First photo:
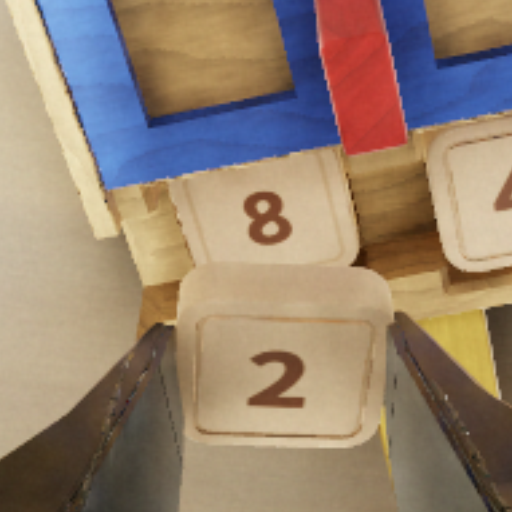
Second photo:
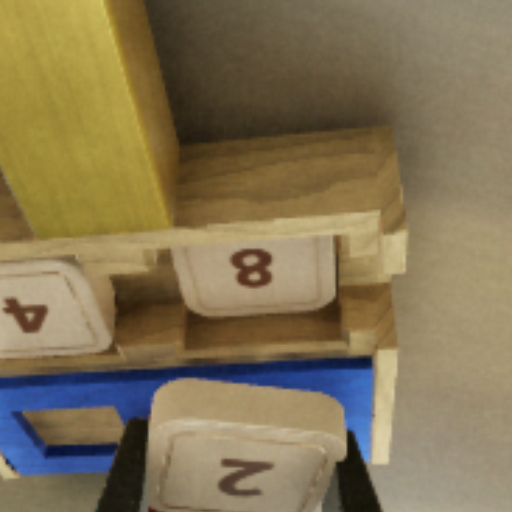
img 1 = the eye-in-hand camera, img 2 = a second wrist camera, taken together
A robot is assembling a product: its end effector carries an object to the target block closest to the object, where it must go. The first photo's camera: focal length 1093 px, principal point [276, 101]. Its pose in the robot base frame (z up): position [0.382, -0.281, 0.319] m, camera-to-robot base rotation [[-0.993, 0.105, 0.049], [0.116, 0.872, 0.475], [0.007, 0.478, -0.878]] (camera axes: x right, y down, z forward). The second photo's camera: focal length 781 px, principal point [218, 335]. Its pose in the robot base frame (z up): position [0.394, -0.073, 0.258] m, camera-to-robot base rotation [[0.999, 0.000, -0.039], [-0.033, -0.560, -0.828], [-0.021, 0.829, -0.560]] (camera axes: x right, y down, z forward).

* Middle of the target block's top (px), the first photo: [264, 217]
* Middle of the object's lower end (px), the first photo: [280, 337]
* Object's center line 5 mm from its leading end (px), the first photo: [281, 365]
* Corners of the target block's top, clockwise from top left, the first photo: [157, 163], [332, 127], [366, 268], [203, 299]
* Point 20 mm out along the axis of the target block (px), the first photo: [264, 294]
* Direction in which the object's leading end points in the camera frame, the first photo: [-0.02, -0.56, 0.83]
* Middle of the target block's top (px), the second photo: [254, 269]
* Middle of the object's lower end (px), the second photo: [239, 435]
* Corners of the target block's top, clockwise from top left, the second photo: [158, 221], [333, 206], [337, 310], [189, 320]
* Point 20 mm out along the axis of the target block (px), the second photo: [254, 366]
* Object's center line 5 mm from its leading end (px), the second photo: [238, 464]
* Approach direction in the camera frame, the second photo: [0.02, -0.83, 0.56]
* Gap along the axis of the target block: 31.7 mm
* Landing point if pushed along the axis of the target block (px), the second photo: [240, 275]
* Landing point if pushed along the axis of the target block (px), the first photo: [278, 208]
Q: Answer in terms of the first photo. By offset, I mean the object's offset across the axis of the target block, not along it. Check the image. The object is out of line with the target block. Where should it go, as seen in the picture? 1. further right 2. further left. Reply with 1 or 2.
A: 2
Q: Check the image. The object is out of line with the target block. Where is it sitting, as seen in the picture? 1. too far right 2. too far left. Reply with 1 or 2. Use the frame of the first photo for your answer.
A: 1
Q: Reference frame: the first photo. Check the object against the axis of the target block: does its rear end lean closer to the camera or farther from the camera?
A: Farther
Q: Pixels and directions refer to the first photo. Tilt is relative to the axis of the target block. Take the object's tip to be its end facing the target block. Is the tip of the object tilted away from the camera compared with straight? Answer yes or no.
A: no
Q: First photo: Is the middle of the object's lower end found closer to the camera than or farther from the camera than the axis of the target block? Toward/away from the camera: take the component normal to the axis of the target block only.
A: Closer
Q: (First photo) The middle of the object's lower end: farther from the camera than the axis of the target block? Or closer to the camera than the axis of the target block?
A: Closer
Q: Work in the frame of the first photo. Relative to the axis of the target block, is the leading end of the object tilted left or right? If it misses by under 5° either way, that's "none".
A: none
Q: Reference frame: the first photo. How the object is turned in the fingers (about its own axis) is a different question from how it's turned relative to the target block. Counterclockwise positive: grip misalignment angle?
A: -6.5°
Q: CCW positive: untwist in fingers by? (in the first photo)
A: +6.5°
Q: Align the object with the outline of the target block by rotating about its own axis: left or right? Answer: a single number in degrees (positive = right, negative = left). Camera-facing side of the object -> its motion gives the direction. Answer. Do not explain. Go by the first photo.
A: -16.9
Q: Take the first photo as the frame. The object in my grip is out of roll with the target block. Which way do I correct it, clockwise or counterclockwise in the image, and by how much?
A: Counterclockwise, by 16.9°.
